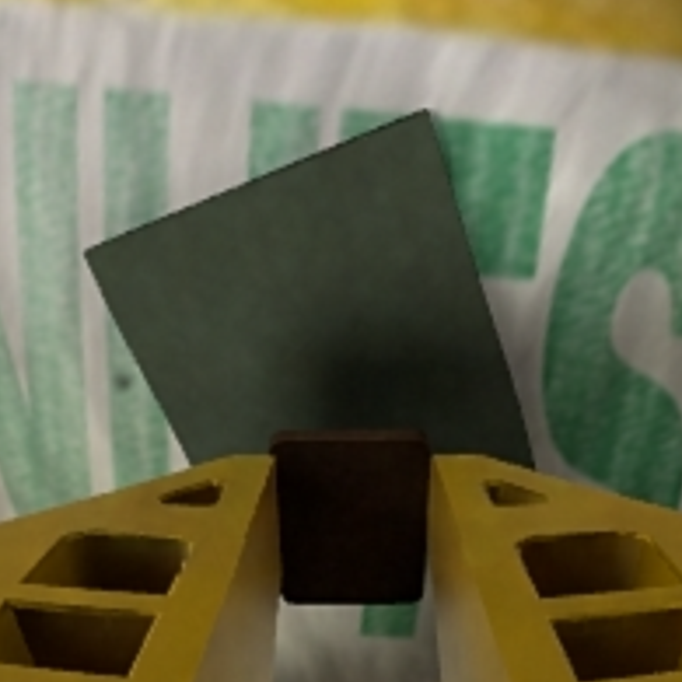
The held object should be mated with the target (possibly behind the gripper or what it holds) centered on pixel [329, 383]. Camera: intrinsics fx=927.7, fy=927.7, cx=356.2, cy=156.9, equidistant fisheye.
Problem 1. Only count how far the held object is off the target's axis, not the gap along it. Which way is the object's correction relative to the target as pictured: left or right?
Left
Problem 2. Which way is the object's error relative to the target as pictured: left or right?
Right
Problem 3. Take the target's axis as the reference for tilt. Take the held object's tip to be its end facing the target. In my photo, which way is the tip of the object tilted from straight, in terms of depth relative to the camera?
Toward the camera
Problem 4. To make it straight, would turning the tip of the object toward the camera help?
No
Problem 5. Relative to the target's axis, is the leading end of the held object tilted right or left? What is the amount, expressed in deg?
0°
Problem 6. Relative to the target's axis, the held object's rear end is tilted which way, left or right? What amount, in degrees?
0°
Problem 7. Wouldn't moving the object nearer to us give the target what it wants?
Yes
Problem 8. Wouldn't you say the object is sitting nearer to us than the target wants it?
No
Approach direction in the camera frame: [0.00, -0.27, 0.96]
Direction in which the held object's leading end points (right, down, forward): [0.00, -0.33, 0.94]
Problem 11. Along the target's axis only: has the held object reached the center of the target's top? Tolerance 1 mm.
No
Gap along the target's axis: 26.0 mm
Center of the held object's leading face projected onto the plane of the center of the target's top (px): x=351, y=396
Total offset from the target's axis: 3.6 mm
